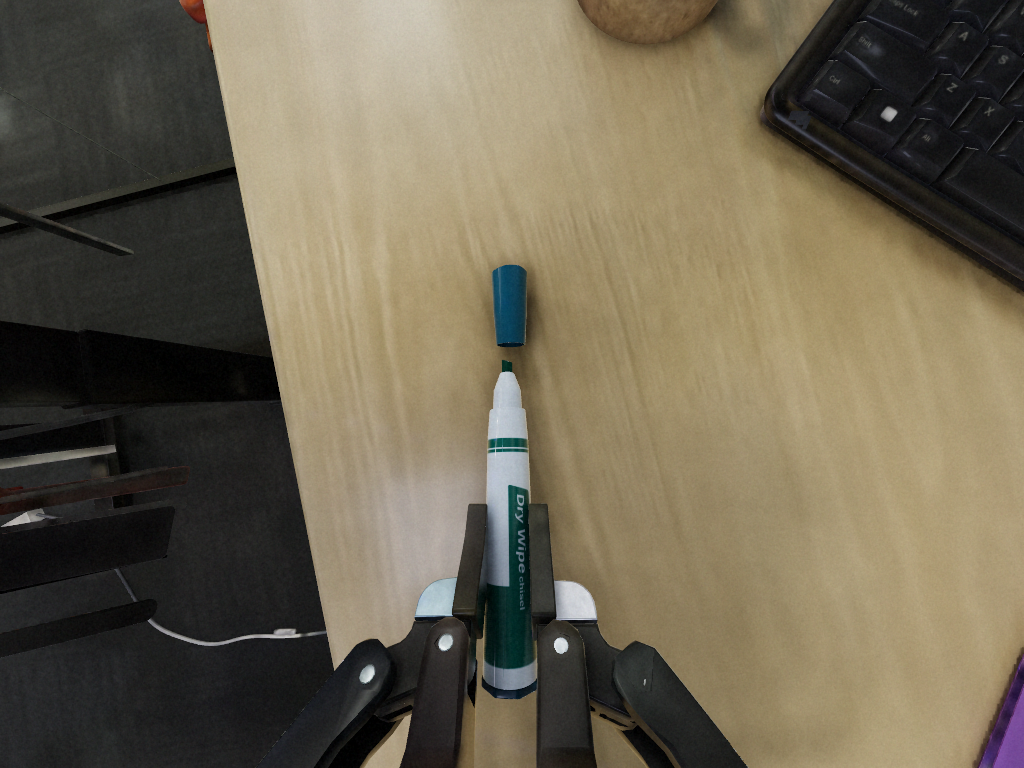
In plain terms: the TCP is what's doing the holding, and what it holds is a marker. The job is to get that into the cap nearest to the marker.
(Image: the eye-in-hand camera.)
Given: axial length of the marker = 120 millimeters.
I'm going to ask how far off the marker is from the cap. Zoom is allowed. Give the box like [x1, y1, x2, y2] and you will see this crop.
[450, 310, 550, 410]
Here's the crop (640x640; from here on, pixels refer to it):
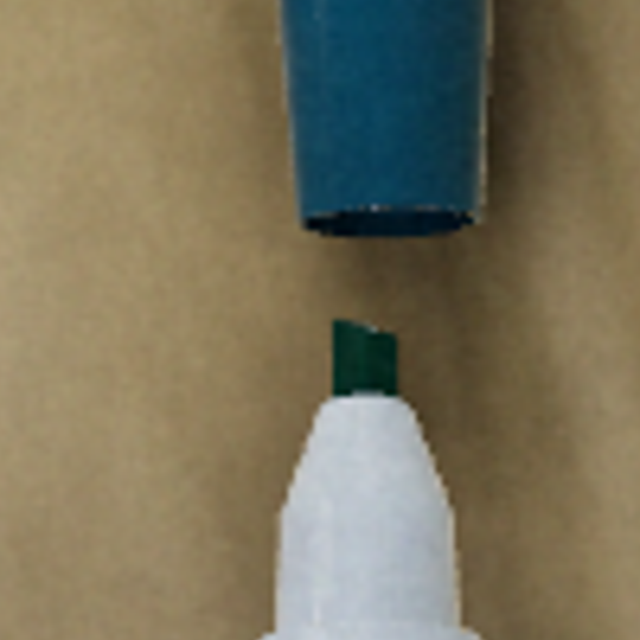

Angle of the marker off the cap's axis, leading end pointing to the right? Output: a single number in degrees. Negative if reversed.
1

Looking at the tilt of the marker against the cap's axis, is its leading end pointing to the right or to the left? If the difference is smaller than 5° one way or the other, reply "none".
none

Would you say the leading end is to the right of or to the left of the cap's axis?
left

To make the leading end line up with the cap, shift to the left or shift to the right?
right

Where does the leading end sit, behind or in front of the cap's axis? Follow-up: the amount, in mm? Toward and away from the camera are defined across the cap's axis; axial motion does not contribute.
Hard to tell from this view: somewhere between 9.0 mm in front and 3.0 mm behind. I'd look again from closer, or from another side.

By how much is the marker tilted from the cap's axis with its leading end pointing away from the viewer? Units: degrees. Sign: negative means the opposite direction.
15

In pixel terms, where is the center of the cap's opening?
(389, 223)

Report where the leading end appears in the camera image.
(358, 314)

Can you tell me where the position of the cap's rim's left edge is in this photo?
(302, 225)

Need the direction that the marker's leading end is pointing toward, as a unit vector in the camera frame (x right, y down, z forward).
[-0.01, -0.95, 0.30]

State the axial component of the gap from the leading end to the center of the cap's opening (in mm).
7.4

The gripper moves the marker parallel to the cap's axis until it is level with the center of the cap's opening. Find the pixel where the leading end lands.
(355, 212)

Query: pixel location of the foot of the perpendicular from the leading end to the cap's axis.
(391, 321)
